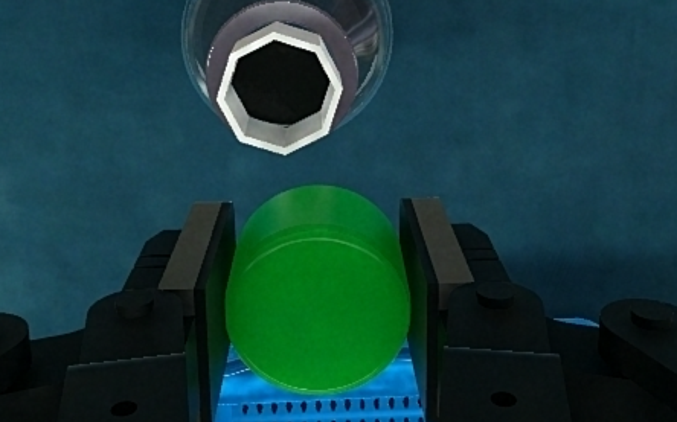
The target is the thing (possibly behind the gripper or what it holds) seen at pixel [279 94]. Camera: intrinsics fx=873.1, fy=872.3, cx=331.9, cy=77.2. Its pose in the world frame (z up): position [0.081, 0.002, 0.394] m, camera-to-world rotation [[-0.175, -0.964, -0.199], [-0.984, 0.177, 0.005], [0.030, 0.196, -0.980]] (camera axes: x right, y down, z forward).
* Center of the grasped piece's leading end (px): [318, 264]
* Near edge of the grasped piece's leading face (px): [321, 185]
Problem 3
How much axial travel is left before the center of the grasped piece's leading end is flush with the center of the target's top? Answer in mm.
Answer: Unclear when looking along the axis: about 9 to 27 mm. A look from the side would help.
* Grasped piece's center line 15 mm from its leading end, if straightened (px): [319, 300]
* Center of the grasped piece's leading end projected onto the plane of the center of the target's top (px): [316, 220]
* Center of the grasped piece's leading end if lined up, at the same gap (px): [275, 121]
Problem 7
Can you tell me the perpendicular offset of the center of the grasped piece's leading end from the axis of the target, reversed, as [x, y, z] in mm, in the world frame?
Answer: [27.7, 2.6, 0.0]
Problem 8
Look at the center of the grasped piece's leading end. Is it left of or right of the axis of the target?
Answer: Right
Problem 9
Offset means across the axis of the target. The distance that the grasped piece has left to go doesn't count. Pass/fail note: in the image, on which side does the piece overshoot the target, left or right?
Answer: Right
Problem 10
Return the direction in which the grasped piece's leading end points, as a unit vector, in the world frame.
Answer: [0.04, -0.03, -1.00]
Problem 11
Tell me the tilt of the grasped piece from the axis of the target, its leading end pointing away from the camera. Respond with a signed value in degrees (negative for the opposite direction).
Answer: -2
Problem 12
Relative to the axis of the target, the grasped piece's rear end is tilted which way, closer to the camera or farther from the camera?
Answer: Farther
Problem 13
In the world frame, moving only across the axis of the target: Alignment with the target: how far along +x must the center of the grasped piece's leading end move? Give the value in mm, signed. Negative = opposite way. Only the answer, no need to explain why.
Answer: 27.7
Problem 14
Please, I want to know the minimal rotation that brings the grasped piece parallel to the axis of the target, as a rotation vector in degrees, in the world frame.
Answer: [2, 2, 0]
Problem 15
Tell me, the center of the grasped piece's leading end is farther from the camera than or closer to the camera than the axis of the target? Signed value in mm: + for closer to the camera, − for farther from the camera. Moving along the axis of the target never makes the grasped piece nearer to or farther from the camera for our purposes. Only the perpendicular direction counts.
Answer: -26.6
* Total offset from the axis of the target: 27.8 mm
